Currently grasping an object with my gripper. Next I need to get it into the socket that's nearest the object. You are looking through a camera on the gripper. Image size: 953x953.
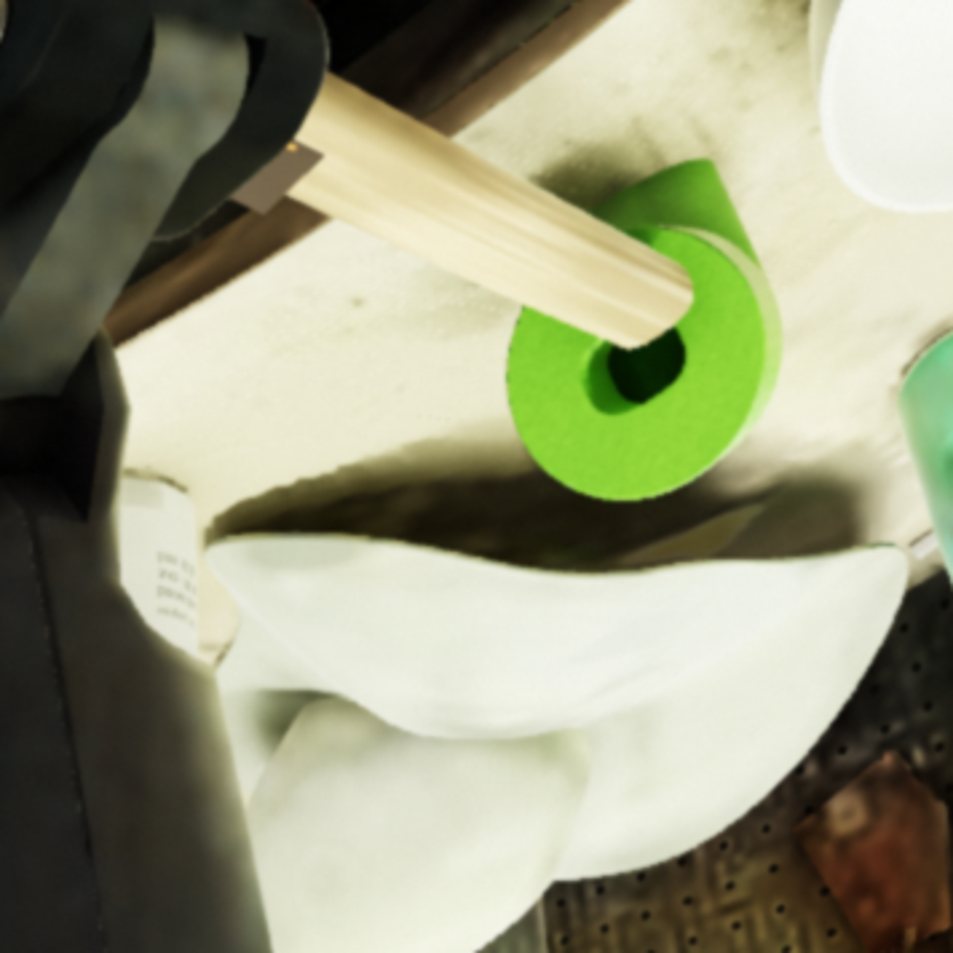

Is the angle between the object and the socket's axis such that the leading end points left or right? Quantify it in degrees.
14° right
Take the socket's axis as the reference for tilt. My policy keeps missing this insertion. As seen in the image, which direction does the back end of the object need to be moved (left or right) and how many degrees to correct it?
Right, 14 degrees
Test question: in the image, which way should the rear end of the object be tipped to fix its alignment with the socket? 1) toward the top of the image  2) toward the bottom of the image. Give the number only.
2
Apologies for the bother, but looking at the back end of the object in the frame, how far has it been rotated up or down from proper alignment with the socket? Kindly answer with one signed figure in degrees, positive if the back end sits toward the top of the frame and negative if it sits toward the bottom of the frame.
+20°
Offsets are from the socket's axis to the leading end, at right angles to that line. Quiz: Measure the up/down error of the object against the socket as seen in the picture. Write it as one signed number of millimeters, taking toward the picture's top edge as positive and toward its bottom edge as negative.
+12.2 mm
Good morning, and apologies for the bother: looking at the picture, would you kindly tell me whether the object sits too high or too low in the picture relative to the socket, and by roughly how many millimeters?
Too high, by 12.2 mm
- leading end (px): (651, 306)
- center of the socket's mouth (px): (632, 364)
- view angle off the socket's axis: 15°
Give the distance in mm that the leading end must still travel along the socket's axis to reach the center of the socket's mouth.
Unclear from nearly end-on: about 0 to 32 mm. A side view would settle it.
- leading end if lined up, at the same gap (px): (626, 366)
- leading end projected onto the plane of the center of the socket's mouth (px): (657, 305)
